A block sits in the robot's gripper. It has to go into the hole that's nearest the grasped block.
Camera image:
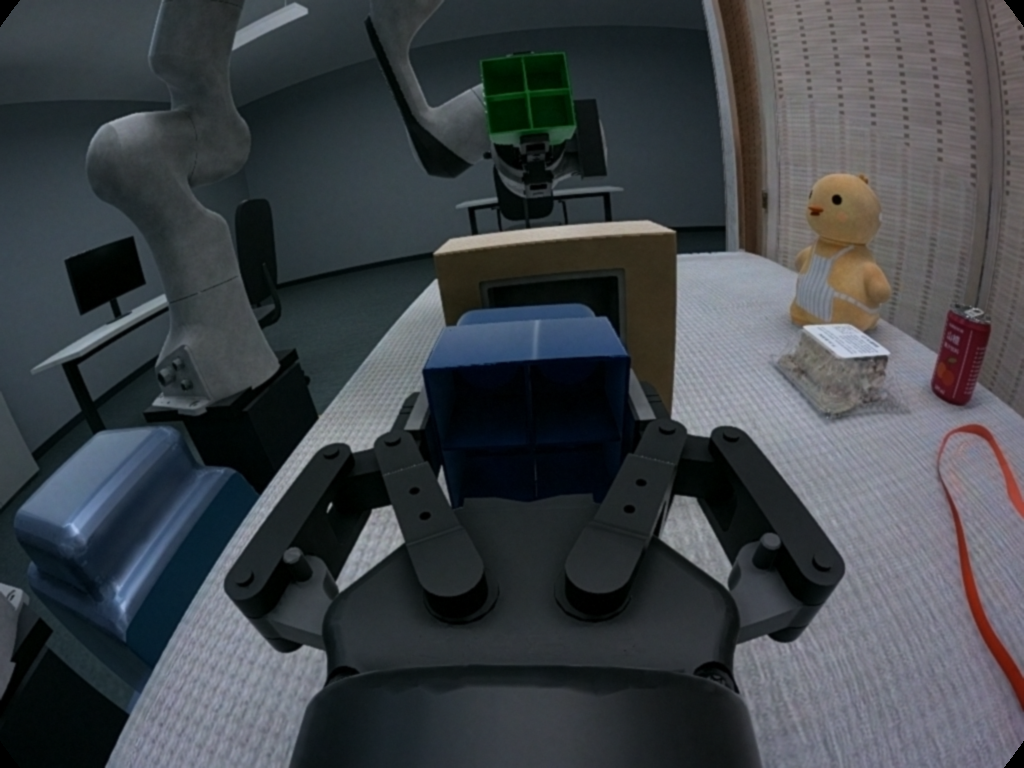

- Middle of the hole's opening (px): [558, 342]
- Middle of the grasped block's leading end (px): [529, 369]
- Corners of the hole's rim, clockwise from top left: [486, 287], [617, 275], [620, 391], [503, 402]
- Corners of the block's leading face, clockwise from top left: [454, 311], [595, 302], [594, 421], [471, 428]
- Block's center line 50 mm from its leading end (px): [530, 433]
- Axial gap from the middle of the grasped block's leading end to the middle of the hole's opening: 28.2 mm
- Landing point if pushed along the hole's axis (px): [528, 345]
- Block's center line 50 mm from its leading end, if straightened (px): [530, 431]

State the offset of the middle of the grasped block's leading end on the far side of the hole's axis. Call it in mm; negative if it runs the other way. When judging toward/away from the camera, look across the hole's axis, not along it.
+0.5

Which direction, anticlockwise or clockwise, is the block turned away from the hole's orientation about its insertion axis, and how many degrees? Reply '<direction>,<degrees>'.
clockwise,2

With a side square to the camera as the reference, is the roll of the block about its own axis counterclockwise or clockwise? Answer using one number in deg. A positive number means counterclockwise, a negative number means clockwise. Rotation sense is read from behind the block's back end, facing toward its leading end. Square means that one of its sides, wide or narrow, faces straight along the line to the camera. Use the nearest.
+3
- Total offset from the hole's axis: 15.0 mm
